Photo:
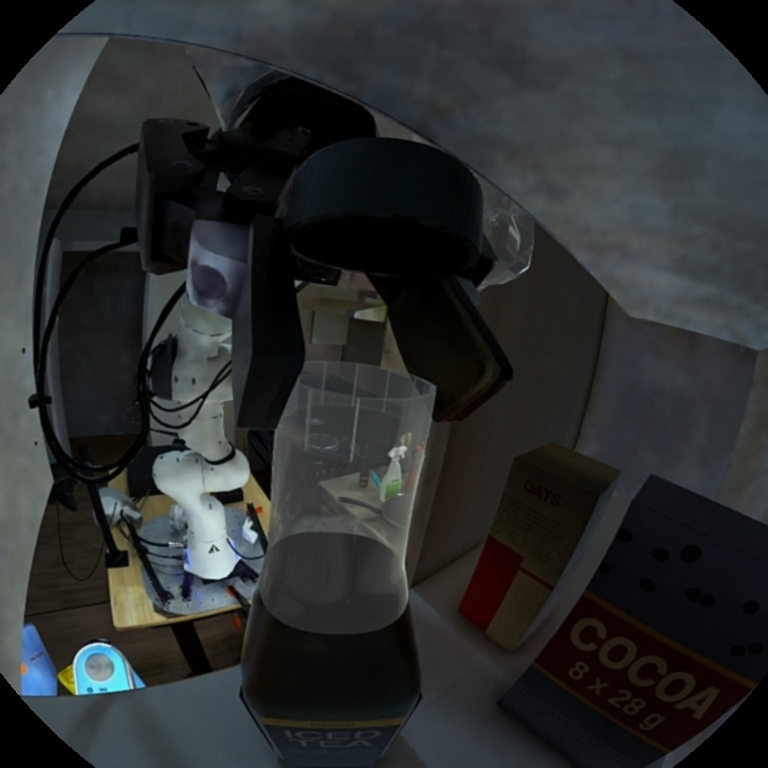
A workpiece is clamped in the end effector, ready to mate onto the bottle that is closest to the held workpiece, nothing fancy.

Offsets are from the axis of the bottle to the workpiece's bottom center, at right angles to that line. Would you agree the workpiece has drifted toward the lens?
Yes

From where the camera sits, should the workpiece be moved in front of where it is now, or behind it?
behind
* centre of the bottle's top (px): (357, 376)

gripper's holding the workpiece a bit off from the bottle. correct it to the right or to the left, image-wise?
to the left

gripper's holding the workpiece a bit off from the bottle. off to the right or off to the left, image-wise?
to the right
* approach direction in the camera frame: [-0.14, 0.96, 0.23]
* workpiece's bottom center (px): (380, 252)
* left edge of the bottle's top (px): (279, 366)

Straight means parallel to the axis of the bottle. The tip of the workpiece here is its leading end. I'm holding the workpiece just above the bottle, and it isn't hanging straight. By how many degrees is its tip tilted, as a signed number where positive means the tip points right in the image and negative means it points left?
2°

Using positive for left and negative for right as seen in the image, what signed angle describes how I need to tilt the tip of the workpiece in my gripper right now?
2°

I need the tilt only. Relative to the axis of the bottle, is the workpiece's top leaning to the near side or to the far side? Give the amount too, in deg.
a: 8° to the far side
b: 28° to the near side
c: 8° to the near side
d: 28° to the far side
a

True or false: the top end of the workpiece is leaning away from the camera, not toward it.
True
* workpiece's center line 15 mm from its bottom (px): (386, 190)
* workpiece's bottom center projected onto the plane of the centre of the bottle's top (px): (362, 378)
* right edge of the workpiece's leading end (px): (475, 266)
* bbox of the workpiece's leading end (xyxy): [281, 212, 480, 277]
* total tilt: 8°
